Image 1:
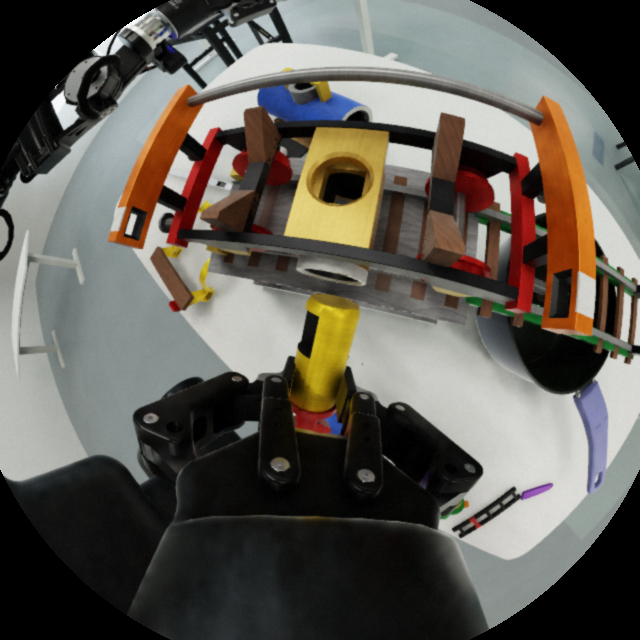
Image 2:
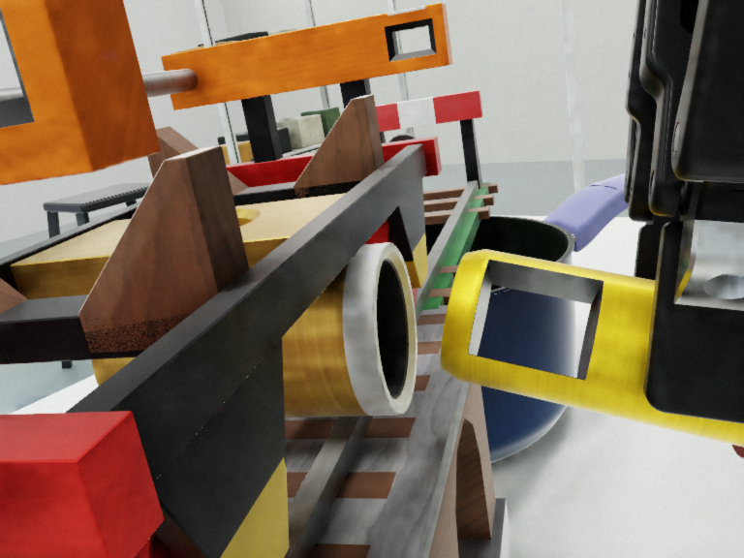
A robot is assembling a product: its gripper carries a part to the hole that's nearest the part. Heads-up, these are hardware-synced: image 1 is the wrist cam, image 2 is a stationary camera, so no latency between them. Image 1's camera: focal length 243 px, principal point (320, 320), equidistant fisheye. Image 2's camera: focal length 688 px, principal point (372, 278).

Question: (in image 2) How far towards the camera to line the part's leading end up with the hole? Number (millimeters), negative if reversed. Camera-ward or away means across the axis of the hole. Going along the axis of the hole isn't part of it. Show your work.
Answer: Image 2: leading end at (454, 310), hole at (396, 326)
Image 1: leading end at (335, 300), hole at (330, 276)
Let g be the gap along the axis, d the offset away from image 2's camera, and s the offset downward in image 2
s ≈ -3.2 mm
In image 2 it looks 14.1 mm out along the axis: 0.97 g + 0.24 d = 14.1
In image 1 it looks 5.4 mm across the axis (right is positive): 0.99 d - 0.16 s = 5.4
Solving: g = 13.3 mm, d = 4.9 mm
Answer: 4.9
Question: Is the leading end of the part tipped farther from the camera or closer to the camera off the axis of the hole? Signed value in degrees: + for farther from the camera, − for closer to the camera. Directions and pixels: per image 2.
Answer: -2
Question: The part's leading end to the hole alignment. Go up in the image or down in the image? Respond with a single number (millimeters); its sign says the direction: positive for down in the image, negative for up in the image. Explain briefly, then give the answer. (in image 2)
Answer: Leading end at (454, 310), hole at (396, 326)
Gap along the axis ≈ 13.3 mm
Pushed straight in, it lands at (400, 313)
Its miss has a component of 13.2 px up in the image
Scale that way ≈ 4.13 px/mm
Offset = 13.2 / 4.13 = 3.2 mm
Answer: 3.2
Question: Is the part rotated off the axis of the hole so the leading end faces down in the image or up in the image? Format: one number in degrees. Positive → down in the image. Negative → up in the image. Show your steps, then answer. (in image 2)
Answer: Leading end at (454, 310)
30 mm back along its center line: (581, 337)
If it were straight, that would be at (584, 304)
The difference has a component of 33.2 px down in the image
At about 4.36 px/mm, that's 33.2 / 4.36 = 7.6 mm
Its back end leans asin(7.6 / 30) = 15° that way, so its leading end points up in the image
Answer: -15
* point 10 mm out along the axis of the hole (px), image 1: (327, 293)
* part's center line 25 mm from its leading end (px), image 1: (325, 340)
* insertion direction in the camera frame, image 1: [0.21, -0.97, -0.07]
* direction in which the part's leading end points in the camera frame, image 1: [0.21, -0.92, -0.32]
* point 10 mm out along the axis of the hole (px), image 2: (437, 325)
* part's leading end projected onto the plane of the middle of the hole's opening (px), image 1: (340, 278)
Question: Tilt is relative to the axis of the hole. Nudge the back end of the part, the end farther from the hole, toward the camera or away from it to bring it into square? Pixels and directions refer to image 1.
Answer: Toward the camera
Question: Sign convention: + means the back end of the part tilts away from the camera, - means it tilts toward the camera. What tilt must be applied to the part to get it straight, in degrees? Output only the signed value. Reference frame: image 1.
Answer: -15
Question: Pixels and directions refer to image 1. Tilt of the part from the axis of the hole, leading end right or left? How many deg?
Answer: 1° right
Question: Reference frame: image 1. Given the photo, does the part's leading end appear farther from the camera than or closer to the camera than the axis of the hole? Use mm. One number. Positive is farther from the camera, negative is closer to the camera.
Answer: -2.3
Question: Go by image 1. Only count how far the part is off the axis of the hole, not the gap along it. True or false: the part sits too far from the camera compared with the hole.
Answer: False
